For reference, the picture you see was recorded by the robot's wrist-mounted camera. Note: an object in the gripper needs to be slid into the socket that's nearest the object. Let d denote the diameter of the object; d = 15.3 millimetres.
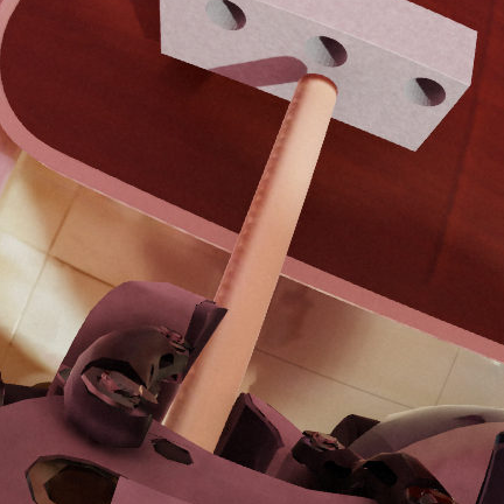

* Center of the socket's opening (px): [325, 51]
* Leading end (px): [317, 88]
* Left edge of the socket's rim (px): [304, 44]
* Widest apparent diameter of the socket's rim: 45 px
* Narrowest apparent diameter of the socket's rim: 29 px
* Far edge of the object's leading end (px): [312, 101]
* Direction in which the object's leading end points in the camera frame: [0.33, -0.79, 0.52]
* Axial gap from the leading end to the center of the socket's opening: 13.9 mm
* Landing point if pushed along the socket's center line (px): [327, 61]

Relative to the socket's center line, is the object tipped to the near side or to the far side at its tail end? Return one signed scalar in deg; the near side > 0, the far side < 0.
+6

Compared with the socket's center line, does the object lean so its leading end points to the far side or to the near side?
Far side

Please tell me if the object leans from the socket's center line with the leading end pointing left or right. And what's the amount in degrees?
Left, 1°

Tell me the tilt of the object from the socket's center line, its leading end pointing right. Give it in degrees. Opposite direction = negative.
-1

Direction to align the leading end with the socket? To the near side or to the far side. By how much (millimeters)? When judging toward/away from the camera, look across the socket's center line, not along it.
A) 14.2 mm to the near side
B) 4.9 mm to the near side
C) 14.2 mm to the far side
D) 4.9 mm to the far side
B

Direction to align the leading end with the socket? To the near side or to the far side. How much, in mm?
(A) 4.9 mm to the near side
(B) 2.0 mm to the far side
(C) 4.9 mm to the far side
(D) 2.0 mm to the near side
A

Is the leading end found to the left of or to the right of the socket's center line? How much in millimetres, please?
Right, 2.0 mm
